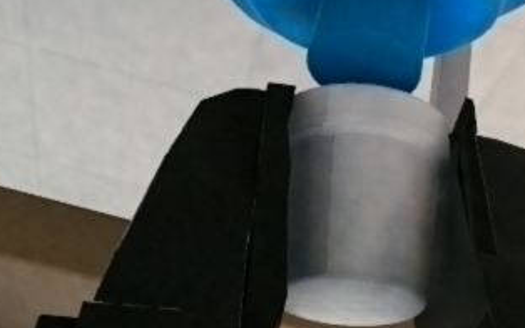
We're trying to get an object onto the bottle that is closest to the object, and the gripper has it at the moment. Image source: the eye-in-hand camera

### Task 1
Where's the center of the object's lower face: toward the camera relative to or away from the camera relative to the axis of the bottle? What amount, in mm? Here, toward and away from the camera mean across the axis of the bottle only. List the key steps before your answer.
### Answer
Leading end at [359, 130], bottle at [363, 70]
Gap along the axis ≈ 3.5 mm
Pushed straight on, it lands at [363, 110]
Its miss has a component of 38.5 px away from the camera
Scale that way ≈ 4.55 px/mm
Offset = 38.5 / 4.55 = 8.5 mm
=> away, 8.5 mm
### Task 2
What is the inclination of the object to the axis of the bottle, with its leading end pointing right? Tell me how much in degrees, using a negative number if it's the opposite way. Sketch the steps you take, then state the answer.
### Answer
Leading end at [359, 130]
20 mm back along its center line: [350, 272]
If it were straight, that would be at [335, 263]
The difference has a component of 16.7 px right
At about 8.18 px/mm, that's 16.7 / 8.18 = 2.0 mm
Its tail end leans asin(2.0 / 20) = 6° that way, so its leading end points left
=> -6
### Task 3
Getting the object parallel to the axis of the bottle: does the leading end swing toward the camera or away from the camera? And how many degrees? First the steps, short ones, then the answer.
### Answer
Leading end at [359, 130]
20 mm back along its center line: [350, 272]
If it were straight, that would be at [335, 263]
The difference has a component of 7.7 px away from the camera
At about 3.69 px/mm, that's 7.7 / 3.69 = 2.1 mm
Its tail end leans asin(2.1 / 20) = 6° that way, so its leading end points toward the camera
=> away, 6°
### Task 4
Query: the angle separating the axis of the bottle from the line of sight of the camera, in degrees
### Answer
50°
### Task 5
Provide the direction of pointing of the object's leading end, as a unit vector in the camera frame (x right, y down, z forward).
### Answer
[0.05, -0.83, 0.56]
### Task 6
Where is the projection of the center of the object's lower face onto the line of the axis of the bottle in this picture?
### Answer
[359, 91]
